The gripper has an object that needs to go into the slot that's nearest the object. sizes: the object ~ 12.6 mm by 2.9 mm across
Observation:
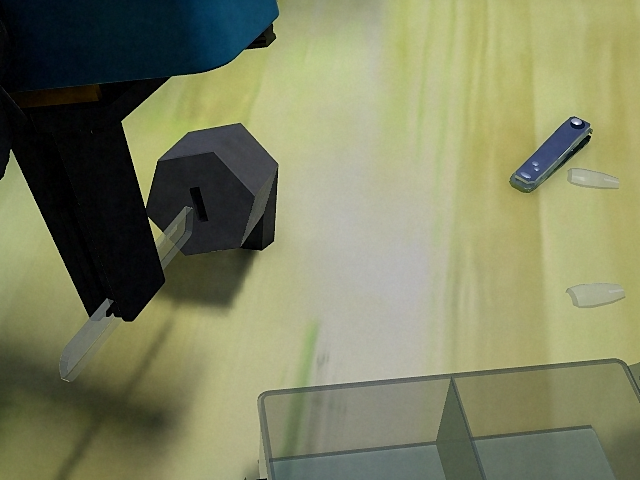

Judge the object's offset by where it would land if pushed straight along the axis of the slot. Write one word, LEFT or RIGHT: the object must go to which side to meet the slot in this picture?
RIGHT
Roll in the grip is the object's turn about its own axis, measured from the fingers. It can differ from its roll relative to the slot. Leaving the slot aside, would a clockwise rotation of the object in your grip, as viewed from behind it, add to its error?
Yes
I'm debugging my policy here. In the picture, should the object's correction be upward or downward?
Upward
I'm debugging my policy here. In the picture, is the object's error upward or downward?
Downward
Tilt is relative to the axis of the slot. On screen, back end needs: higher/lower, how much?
Higher, 11°
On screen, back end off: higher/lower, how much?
Lower, 11°
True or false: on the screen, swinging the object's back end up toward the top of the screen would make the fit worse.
False
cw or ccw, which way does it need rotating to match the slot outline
ccw
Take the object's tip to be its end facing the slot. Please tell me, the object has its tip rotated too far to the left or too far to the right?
Too far to the right.
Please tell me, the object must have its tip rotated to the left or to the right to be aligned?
To the left.
